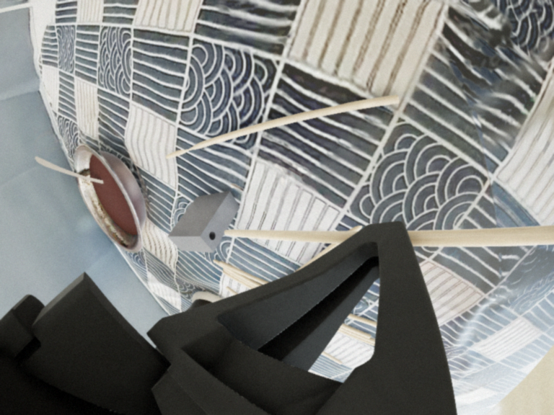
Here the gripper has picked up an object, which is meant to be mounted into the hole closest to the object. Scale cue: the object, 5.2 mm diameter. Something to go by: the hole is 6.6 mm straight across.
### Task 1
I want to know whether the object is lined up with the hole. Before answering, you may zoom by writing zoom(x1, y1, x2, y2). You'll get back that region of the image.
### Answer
zoom(170, 160, 270, 260)
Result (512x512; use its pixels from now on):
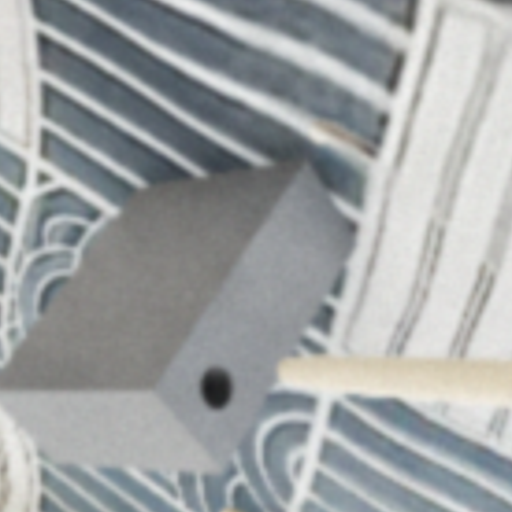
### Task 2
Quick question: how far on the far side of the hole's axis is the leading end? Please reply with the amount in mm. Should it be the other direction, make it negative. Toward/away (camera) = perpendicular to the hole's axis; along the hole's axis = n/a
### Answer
5
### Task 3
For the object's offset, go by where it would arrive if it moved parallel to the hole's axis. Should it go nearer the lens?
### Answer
Yes
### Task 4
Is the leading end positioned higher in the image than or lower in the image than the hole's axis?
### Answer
higher
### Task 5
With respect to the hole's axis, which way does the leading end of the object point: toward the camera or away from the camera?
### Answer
away
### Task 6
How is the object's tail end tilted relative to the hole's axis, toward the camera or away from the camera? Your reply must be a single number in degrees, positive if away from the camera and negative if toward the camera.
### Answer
-22
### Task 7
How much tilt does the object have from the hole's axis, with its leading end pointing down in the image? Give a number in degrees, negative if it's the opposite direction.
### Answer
-2
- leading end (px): (286, 370)
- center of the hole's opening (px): (216, 387)
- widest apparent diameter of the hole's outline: 44 px
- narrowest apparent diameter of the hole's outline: 31 px
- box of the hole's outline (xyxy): [201, 365, 232, 409]
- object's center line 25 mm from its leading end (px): (371, 375)
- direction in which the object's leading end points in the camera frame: [-0.61, 0.06, 0.79]
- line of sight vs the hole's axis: 44°
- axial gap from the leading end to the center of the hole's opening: 10 mm
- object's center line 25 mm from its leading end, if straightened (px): (425, 366)
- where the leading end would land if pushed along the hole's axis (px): (238, 372)
